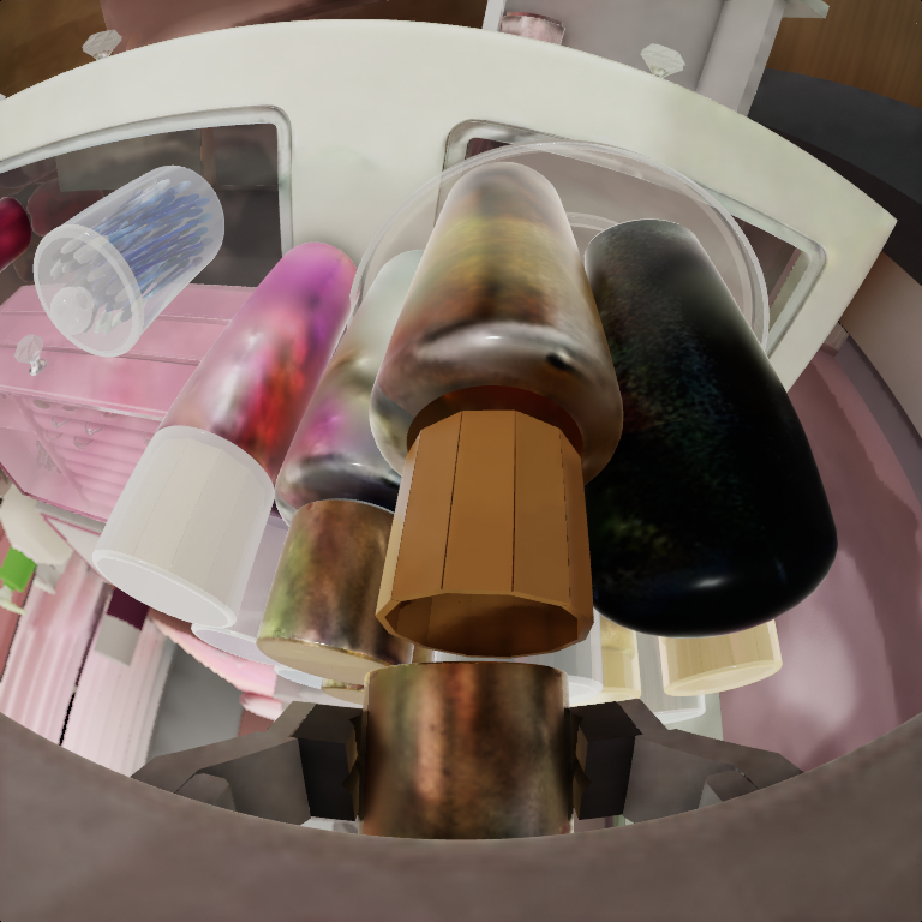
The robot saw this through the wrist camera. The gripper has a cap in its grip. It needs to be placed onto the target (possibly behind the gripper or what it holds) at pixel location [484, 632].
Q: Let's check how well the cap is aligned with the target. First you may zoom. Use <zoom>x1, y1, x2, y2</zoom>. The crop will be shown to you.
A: <zoom>250, 532, 640, 922</zoom>
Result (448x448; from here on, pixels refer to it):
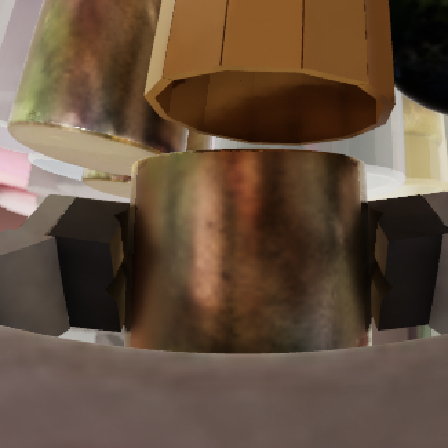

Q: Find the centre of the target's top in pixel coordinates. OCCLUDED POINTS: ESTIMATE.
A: (269, 115)

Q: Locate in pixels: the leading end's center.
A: (248, 172)

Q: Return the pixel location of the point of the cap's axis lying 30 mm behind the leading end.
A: (249, 341)

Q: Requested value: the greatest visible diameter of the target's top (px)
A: 247 px

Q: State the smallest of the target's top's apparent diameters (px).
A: 78 px

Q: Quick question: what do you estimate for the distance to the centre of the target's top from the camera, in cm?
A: 7.2 cm

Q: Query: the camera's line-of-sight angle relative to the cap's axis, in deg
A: 80°

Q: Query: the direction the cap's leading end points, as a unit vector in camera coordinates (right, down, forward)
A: [0.00, -0.78, 0.62]

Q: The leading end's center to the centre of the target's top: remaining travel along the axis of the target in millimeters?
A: 4.0 mm

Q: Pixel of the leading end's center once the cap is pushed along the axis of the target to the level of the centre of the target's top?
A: (250, 151)

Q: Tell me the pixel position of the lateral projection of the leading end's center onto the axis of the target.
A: (268, 142)

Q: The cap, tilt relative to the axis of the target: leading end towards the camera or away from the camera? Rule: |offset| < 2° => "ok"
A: ok

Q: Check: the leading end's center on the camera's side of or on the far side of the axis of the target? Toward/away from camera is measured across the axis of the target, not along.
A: far side

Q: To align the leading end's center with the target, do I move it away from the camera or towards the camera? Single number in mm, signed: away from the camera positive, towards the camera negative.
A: -21.9
